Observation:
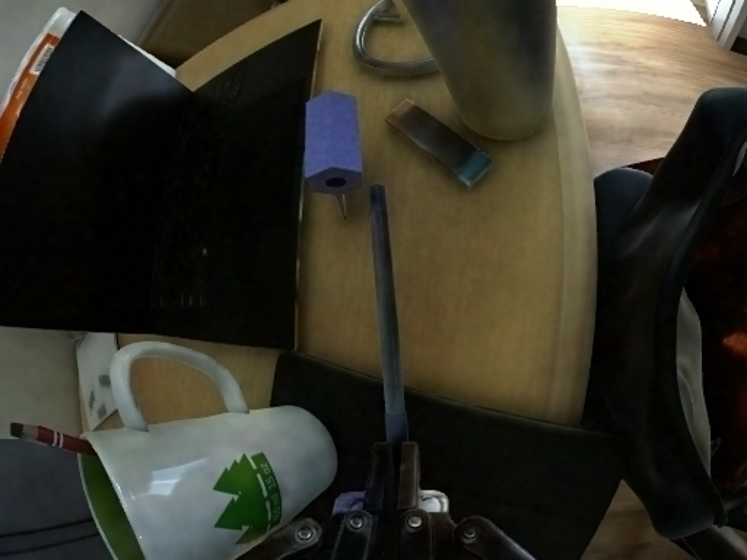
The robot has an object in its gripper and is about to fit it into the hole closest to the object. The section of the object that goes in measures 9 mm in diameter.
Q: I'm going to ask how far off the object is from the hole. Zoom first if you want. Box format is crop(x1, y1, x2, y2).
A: crop(290, 90, 450, 250)
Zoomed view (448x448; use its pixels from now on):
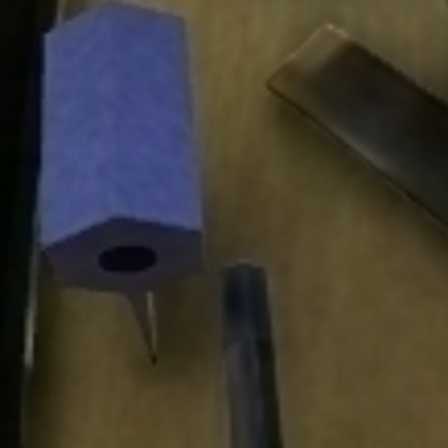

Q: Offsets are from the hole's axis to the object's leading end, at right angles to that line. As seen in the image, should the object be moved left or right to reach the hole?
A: Left

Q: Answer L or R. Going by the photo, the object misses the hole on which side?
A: R

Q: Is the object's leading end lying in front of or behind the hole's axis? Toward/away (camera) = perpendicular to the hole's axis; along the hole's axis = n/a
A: in front

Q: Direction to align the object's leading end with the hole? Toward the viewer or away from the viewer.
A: away

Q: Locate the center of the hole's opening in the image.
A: (127, 259)

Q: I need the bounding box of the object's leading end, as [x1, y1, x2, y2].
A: [216, 259, 266, 282]

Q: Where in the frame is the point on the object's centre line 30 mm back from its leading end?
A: (255, 427)

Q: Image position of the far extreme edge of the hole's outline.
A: (130, 273)

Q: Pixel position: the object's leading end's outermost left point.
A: (216, 272)

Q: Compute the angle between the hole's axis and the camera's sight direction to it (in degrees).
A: 62°

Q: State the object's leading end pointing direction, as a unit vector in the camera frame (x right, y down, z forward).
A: [-0.08, -0.98, 0.18]

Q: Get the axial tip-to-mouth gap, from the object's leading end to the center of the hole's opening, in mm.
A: 10.7 mm

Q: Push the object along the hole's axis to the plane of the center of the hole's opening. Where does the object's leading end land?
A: (236, 220)

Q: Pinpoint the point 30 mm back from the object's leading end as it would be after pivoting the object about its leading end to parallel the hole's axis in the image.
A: (256, 428)
